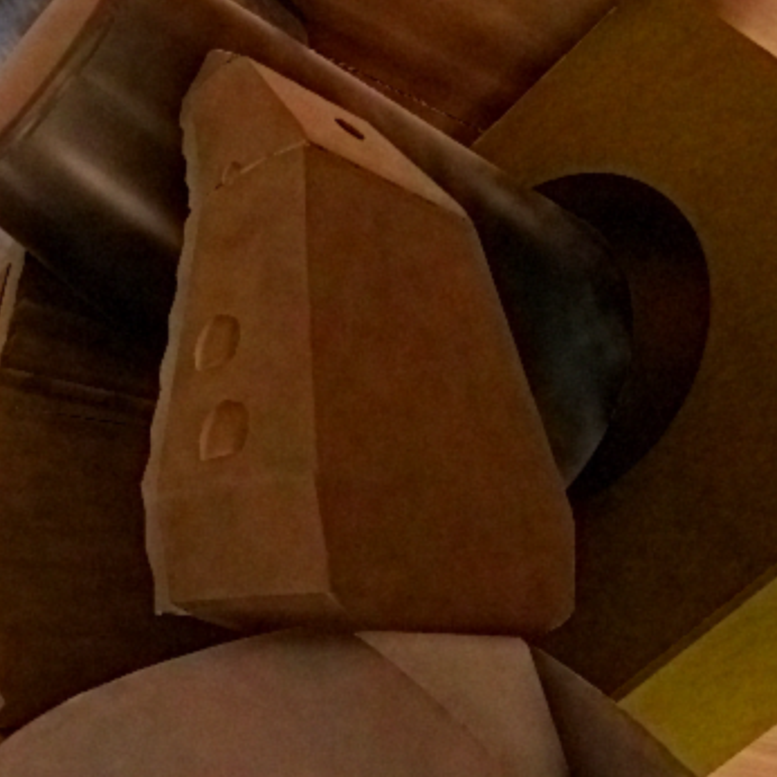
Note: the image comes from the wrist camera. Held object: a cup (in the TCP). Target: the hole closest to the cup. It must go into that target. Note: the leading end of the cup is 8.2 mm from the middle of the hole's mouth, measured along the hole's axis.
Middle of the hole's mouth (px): [540, 329]
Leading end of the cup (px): [477, 370]
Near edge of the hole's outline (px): [675, 417]
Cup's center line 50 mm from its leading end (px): [296, 245]
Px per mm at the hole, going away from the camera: 3.5
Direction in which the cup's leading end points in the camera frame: [0.71, 0.56, 0.43]
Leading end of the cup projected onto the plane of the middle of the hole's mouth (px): [502, 387]

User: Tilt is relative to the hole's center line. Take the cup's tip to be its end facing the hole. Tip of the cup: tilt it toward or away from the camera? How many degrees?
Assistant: Away, 5°

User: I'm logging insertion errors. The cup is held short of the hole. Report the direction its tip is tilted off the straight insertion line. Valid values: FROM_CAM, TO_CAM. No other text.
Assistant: TO_CAM

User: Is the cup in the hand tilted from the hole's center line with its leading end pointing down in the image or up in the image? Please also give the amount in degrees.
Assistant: 0°
